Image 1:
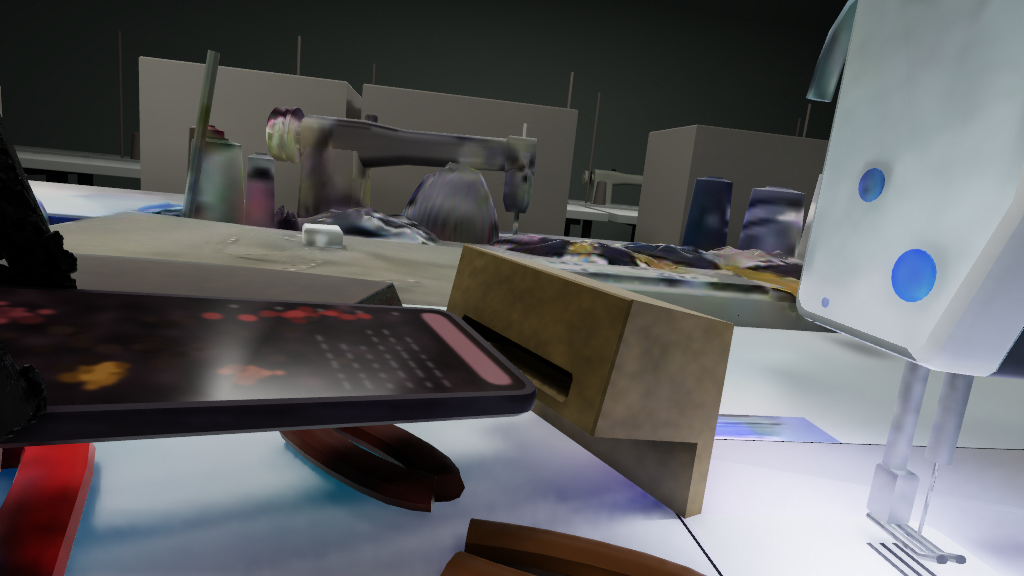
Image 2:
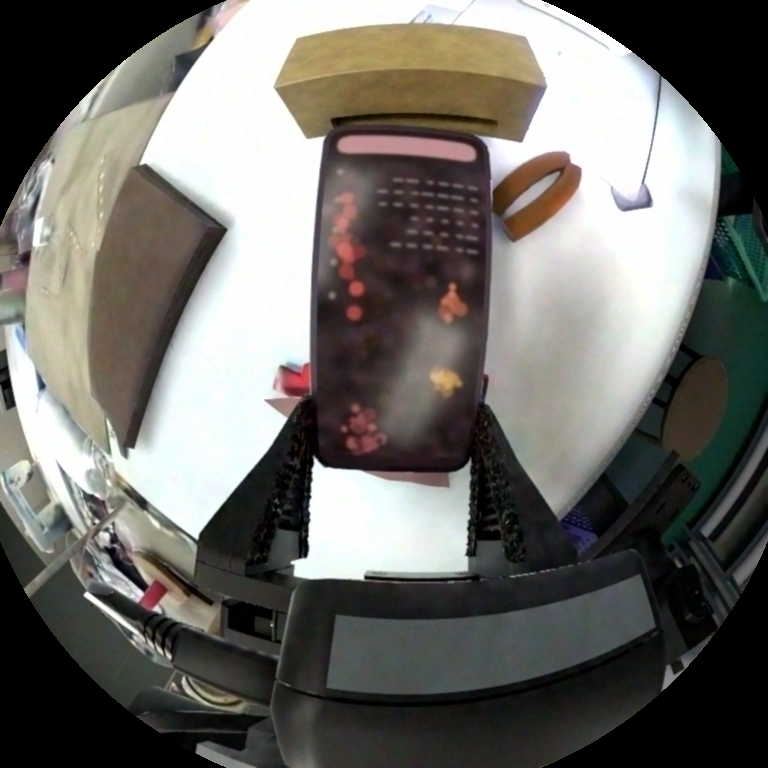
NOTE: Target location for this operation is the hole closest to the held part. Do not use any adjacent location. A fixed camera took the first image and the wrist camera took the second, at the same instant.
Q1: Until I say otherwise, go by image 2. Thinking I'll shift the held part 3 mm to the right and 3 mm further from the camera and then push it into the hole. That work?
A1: No. That move goes the wrong way. Swing the held part's back end 7° nearer to the camera, pivoting on its leading end. Roll it 7° anticlockwise, as seen from its back end. Move the held part 3 mm to the right and 3 mm nearer to the camera. Then push it straight in.
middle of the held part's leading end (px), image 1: [491, 355]
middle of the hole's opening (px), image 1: [506, 352]
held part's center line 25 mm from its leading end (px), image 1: [429, 354]
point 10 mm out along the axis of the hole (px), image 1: [484, 349]
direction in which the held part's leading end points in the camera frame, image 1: [0.84, 0.07, 0.54]
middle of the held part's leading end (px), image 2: [407, 128]
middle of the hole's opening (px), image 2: [413, 119]
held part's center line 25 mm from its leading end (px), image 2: [406, 170]
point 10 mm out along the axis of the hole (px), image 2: [413, 133]
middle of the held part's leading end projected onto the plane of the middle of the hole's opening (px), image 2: [407, 122]
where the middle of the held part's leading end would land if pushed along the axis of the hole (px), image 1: [501, 356]
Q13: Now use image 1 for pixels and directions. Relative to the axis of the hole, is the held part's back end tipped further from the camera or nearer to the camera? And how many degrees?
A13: further, 1°
